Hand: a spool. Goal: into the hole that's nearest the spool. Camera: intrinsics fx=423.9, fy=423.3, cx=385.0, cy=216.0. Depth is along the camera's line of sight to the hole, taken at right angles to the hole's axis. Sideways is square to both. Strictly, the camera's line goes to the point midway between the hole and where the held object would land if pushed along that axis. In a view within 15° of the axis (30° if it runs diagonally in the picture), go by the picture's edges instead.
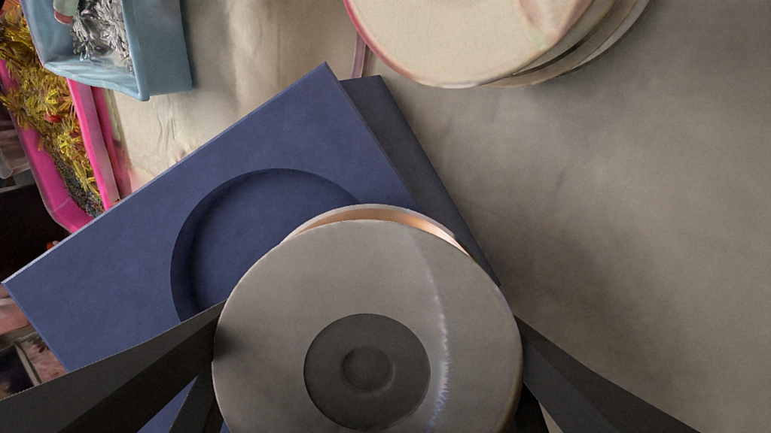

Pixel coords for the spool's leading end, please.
(372, 324)
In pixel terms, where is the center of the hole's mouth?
(281, 279)
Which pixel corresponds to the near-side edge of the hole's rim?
(332, 181)
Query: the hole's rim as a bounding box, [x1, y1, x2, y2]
[170, 168, 391, 385]
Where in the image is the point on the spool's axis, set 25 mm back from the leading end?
(367, 370)
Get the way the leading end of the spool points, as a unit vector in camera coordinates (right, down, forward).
[0.02, -0.16, 0.99]
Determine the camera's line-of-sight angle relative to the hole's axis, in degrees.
18.7°
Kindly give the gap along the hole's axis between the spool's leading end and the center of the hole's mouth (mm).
17 mm
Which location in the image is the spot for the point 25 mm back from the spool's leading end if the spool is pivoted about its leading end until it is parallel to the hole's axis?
(368, 361)
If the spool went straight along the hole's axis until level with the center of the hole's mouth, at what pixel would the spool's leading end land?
(374, 306)
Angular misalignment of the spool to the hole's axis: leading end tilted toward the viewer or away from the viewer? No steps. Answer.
toward
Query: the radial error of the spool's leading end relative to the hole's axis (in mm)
31 mm
